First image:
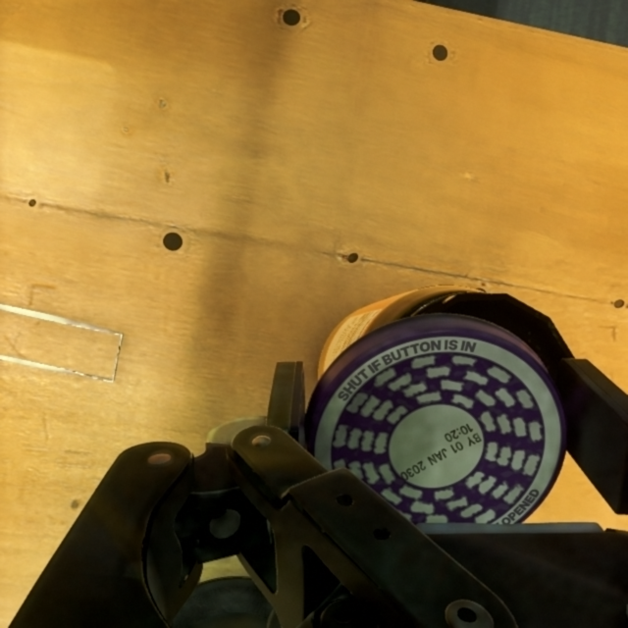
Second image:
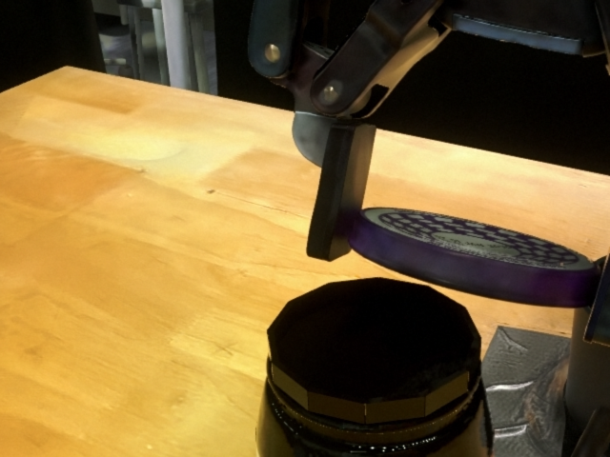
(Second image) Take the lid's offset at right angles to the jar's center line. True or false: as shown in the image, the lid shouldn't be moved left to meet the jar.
False
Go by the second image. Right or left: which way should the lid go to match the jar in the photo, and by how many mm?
Left, 26.2 mm
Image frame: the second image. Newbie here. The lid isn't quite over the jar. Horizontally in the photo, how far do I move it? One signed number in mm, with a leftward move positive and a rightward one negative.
+26.2 mm
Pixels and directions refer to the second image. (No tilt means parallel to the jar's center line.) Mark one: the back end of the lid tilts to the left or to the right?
right
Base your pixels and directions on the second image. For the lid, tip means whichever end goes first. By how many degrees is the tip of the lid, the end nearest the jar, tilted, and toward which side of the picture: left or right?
12° to the left
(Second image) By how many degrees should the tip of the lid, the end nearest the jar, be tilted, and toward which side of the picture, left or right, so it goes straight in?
12° to the right
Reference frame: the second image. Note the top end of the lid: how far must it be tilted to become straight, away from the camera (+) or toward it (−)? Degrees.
-21°
